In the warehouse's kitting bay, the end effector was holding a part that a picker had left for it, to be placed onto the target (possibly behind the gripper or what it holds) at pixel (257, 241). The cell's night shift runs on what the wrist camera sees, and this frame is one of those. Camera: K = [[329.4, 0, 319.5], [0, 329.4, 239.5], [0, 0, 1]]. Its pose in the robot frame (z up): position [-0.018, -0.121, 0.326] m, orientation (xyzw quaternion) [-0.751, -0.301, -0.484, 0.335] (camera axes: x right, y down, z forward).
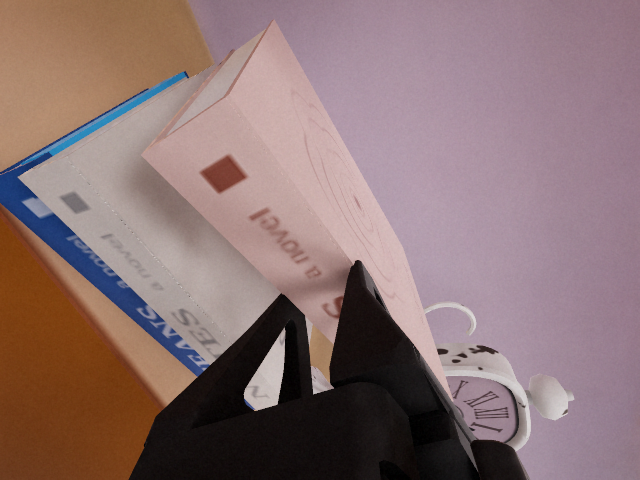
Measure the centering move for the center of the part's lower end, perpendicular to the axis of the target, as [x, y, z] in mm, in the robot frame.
[-0.1, 13.9, 0.0]

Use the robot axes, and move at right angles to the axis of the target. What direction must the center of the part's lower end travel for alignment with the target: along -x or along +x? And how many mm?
0.1 mm -x

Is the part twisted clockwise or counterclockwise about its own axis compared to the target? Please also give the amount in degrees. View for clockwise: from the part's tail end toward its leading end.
4.1° counterclockwise

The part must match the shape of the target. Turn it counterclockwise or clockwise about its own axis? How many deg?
4.1° clockwise

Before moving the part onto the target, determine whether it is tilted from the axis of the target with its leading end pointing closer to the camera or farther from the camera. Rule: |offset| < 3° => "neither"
neither

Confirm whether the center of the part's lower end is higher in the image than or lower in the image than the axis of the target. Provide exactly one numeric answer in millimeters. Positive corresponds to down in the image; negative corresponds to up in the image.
7.5

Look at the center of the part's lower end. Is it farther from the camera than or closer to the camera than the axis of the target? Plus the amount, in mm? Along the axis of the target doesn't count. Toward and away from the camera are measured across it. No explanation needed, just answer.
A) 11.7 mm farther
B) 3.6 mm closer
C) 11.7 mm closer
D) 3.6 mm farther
C

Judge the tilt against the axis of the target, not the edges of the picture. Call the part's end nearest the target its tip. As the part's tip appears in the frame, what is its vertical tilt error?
Tip tilted down

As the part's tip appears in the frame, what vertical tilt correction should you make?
Tip tilted up

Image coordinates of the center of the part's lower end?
(319, 236)

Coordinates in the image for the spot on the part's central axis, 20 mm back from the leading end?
(345, 225)

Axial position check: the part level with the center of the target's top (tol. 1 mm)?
no

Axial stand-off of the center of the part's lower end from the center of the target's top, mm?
55.0 mm

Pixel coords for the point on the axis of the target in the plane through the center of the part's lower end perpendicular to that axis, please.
(322, 225)

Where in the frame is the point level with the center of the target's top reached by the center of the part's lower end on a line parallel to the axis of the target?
(252, 252)

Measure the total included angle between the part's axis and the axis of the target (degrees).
11.4
